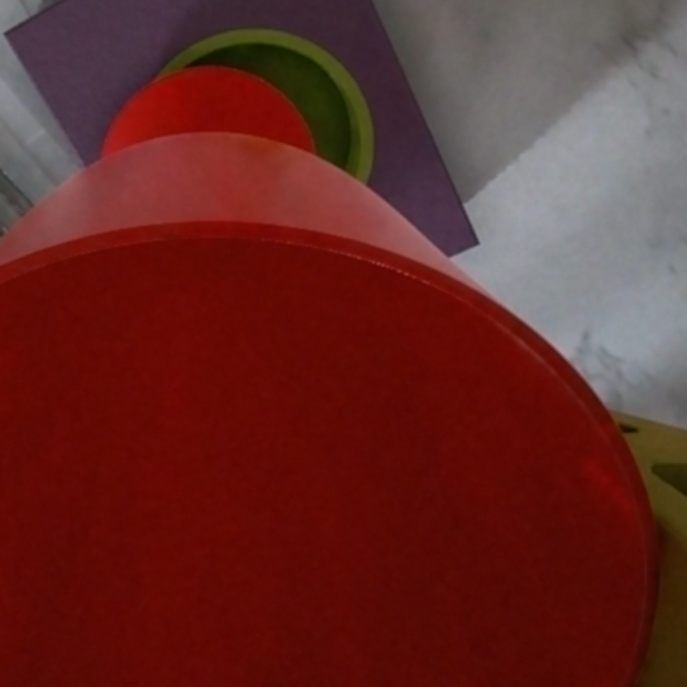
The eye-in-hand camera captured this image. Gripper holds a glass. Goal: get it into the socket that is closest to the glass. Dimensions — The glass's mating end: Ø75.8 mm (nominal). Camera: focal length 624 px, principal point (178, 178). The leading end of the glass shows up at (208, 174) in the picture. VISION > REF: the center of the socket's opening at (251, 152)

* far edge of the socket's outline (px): (260, 252)
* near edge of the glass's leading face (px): (196, 67)
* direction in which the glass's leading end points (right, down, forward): [0.04, -0.27, 0.96]
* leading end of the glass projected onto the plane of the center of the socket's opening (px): (208, 168)

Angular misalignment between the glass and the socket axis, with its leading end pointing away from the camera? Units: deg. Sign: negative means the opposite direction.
1

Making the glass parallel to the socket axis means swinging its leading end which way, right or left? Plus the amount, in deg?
right, 1°

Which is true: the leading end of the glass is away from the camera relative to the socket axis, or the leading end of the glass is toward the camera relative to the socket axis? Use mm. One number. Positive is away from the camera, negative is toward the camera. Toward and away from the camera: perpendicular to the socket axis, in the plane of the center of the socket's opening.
4.4
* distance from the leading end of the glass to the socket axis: 16.6 mm
